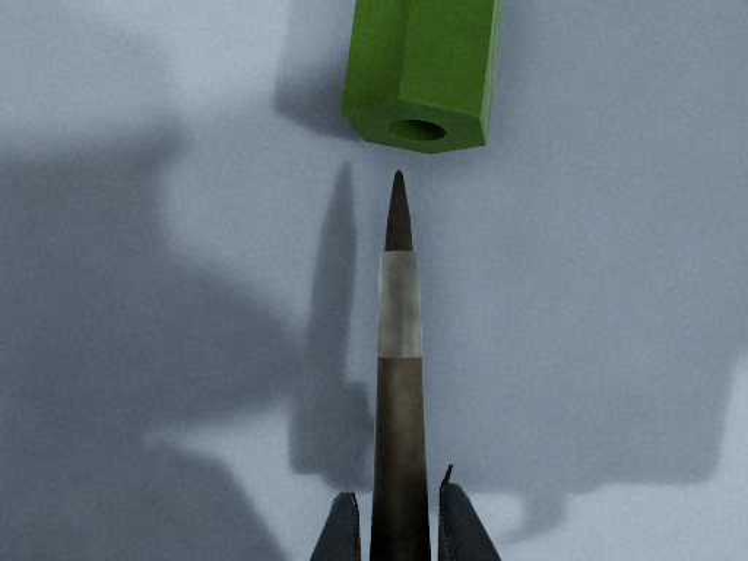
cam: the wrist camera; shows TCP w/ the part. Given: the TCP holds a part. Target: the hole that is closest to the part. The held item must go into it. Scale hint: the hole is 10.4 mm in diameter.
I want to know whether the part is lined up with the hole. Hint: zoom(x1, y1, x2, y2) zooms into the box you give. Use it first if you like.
zoom(270, 100, 500, 330)
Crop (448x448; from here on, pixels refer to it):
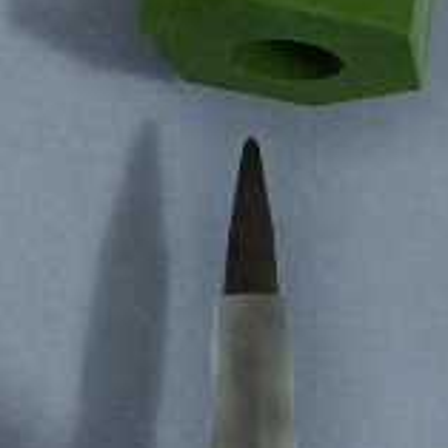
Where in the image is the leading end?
[250, 134]
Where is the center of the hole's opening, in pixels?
[285, 60]
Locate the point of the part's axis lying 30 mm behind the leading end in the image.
[252, 430]
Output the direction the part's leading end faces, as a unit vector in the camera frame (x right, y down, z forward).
[0.00, -1.00, 0.08]
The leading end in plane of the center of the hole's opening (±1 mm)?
no
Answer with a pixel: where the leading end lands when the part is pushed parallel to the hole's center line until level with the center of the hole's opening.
[255, 96]
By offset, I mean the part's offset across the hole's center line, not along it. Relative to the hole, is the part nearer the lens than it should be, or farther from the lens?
Farther
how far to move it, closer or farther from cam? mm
closer, 11.7 mm
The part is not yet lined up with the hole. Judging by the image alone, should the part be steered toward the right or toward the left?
Toward the right
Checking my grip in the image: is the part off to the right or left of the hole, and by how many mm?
Left, 2.4 mm
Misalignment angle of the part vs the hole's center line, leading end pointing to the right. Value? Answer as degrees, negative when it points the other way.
-7
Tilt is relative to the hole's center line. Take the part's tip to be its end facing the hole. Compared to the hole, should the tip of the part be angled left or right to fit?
Right.
